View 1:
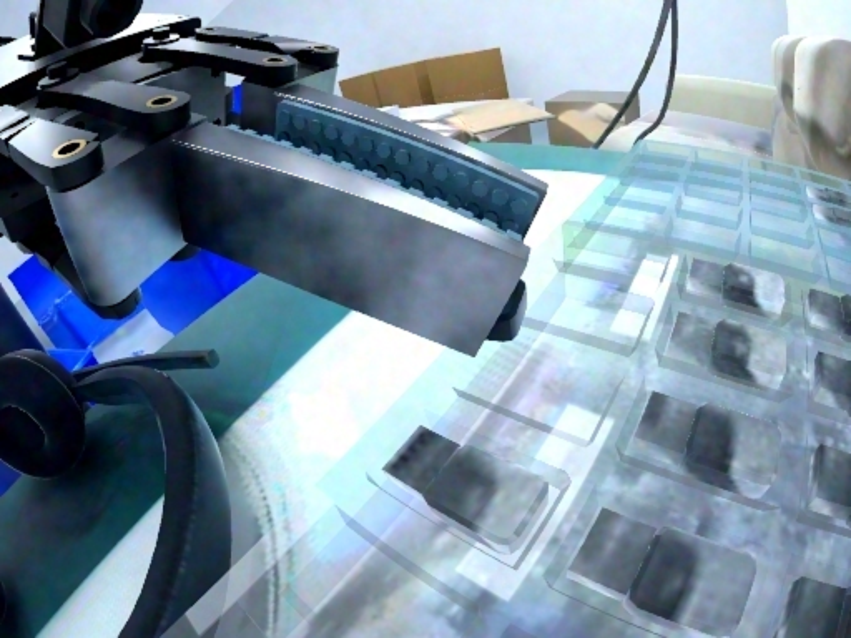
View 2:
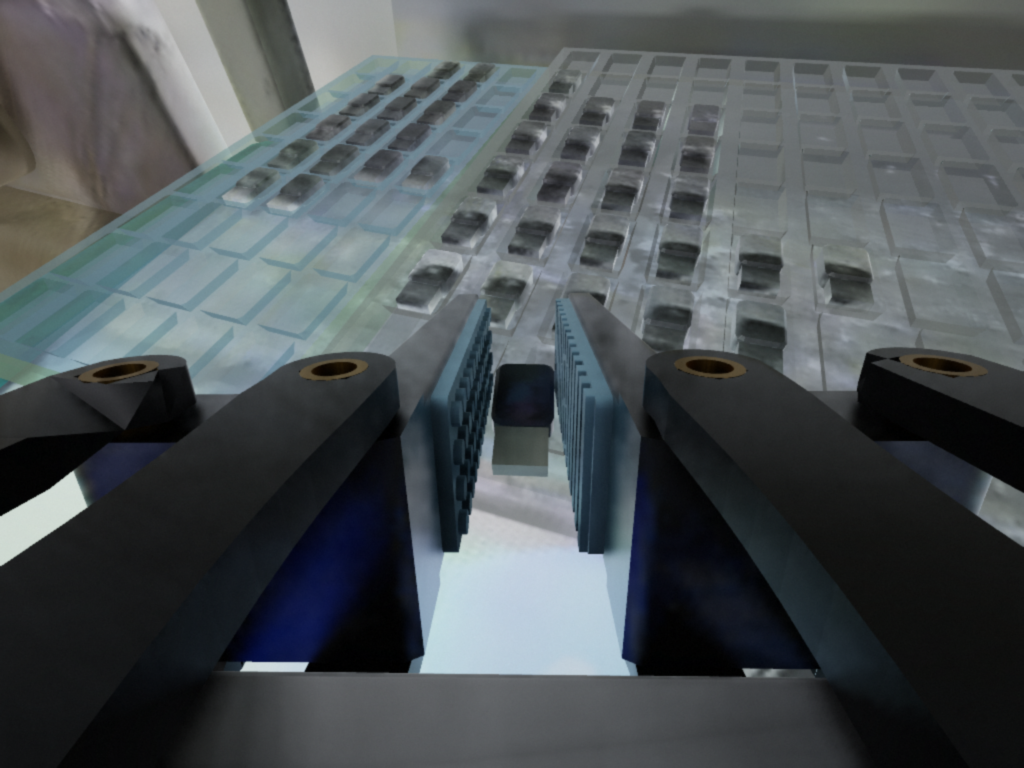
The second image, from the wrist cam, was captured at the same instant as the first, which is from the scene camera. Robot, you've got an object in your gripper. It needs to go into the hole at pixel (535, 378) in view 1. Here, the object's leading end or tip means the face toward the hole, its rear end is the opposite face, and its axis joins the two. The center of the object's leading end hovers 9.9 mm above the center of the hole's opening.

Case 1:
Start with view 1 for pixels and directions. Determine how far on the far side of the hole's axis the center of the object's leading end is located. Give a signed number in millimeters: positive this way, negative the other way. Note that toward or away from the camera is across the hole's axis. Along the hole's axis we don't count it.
12.3

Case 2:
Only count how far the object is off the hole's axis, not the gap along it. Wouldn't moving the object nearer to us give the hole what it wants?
Yes

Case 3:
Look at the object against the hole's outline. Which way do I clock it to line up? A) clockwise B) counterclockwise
A

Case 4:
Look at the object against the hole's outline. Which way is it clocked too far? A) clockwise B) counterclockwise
B

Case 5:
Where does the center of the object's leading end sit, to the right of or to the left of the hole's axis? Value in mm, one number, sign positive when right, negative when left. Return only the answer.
-14.5

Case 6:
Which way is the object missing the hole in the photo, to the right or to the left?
It's missing it to the left.
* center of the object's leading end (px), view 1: [458, 317]
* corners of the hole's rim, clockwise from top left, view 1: [491, 329], [627, 371], [592, 442], [444, 383]
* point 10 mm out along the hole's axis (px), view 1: [533, 343]
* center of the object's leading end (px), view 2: [523, 425]
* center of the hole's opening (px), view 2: [548, 393]
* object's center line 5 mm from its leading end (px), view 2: [523, 413]
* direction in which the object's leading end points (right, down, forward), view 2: [0.04, 0.65, 0.76]
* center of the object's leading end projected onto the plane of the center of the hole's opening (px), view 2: [524, 447]
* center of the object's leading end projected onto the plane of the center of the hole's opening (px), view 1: [466, 349]
